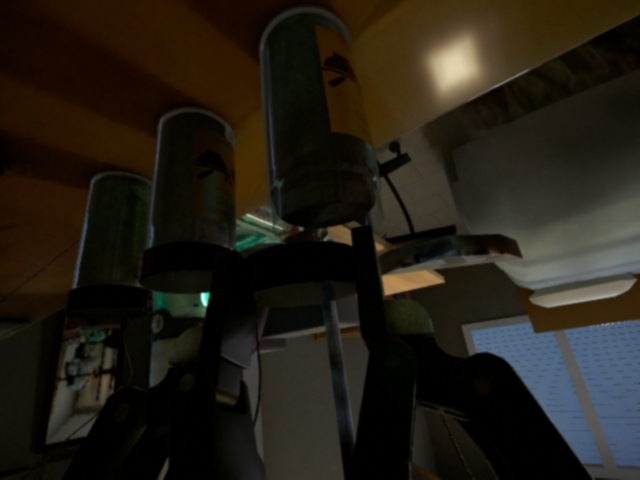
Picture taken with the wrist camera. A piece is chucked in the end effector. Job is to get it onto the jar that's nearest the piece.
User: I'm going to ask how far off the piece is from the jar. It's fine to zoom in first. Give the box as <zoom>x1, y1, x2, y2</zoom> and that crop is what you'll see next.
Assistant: <zoom>210, 130, 470, 390</zoom>
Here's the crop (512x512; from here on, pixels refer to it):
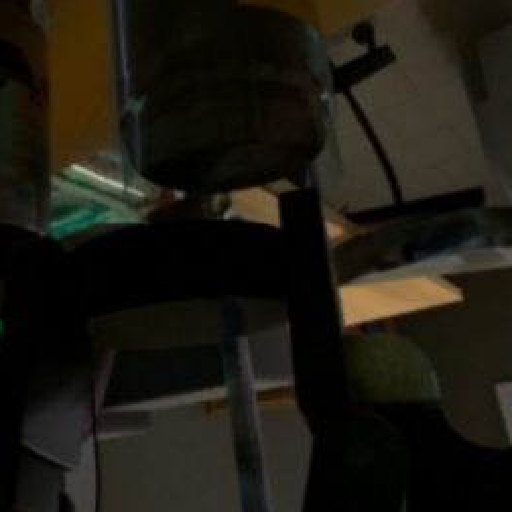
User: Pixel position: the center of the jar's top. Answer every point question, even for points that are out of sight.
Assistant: [228, 152]
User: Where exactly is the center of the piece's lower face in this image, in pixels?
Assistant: [180, 259]
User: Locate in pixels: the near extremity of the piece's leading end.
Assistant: [169, 219]
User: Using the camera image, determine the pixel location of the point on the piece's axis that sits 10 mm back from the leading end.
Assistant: [185, 311]
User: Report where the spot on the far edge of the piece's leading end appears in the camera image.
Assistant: [187, 288]
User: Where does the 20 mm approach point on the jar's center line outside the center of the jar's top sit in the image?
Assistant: [242, 254]
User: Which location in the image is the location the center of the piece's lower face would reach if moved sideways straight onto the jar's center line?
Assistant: [239, 233]
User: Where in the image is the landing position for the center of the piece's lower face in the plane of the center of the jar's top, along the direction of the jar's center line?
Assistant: [173, 183]
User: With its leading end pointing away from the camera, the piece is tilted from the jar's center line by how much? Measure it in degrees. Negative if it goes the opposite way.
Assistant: -1.0
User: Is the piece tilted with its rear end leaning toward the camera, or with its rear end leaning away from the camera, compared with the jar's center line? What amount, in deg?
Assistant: away, 1.0°
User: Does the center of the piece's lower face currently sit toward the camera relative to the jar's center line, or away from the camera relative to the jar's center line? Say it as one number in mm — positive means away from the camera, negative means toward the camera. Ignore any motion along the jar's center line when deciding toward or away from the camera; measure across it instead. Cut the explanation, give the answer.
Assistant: +10.9
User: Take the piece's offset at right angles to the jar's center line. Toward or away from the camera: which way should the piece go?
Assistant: Toward the camera
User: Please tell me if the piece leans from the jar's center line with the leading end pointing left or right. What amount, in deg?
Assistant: left, 0.1°
